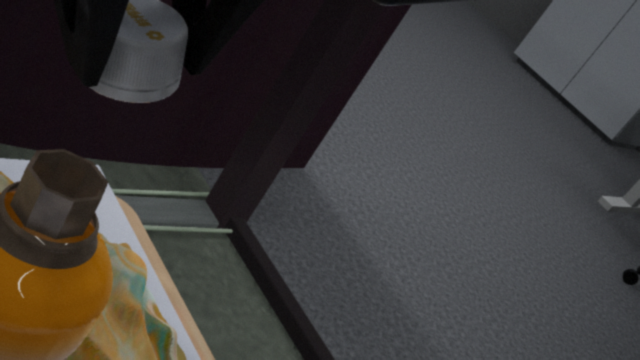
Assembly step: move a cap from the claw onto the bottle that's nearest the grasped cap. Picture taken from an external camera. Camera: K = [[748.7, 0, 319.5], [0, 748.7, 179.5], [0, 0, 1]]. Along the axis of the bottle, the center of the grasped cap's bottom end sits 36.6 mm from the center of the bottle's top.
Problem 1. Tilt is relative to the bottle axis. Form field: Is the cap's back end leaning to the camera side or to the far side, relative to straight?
The back end leans 8° to the camera side.

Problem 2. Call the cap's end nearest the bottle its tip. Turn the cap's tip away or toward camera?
toward

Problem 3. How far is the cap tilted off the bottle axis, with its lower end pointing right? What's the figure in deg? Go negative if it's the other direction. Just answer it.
13

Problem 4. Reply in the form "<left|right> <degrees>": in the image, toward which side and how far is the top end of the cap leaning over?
left 13

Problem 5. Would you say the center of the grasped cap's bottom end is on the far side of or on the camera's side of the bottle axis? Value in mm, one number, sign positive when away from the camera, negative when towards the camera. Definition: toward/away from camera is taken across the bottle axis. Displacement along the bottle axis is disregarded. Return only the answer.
9.6

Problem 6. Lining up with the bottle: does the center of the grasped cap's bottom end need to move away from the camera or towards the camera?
Towards

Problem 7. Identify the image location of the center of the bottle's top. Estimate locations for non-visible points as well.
x=68, y=174

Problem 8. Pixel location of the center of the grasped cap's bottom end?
x=128, y=72

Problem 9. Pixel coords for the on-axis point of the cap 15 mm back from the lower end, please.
x=135, y=30

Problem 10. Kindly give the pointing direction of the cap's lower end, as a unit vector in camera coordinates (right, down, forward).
[-0.29, 0.74, 0.61]

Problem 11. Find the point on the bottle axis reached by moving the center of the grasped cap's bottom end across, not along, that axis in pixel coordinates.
x=113, y=81

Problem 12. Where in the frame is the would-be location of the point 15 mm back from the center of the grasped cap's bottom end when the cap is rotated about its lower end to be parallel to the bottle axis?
x=148, y=31

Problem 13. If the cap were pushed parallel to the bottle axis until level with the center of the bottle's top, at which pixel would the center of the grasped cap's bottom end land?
x=84, y=162
